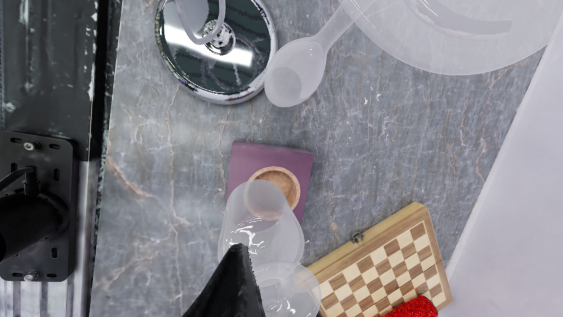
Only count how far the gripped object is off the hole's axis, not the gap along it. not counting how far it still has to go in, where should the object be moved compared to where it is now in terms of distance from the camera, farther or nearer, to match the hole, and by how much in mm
farther, 8.5 mm

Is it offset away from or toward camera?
Toward

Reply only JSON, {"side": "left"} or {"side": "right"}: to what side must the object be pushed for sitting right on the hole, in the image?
{"side": "right"}
